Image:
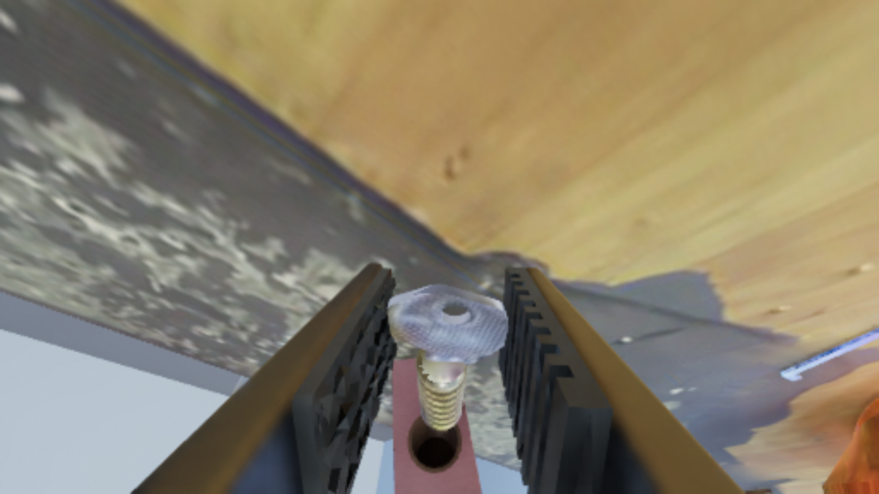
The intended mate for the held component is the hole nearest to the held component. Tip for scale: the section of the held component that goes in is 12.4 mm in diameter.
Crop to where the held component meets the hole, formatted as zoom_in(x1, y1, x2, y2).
zoom_in(340, 304, 530, 494)
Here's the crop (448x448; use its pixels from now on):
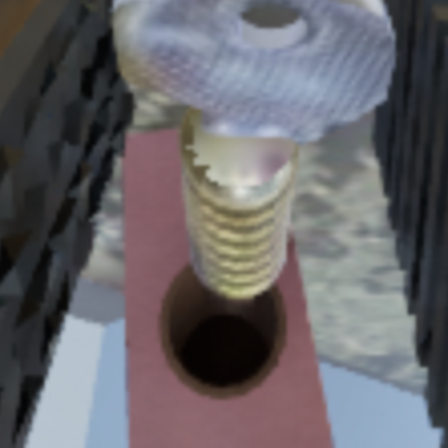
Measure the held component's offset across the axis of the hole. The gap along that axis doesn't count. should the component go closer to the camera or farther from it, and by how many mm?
closer to the camera, 1.4 mm
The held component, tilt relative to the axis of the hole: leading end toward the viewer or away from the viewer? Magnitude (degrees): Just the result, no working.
0°
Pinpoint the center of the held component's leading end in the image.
(237,248)
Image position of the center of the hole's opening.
(222,320)
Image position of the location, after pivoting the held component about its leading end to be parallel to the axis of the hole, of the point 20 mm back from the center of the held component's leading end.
(236,174)
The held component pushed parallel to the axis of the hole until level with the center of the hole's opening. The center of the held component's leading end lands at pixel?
(237,308)
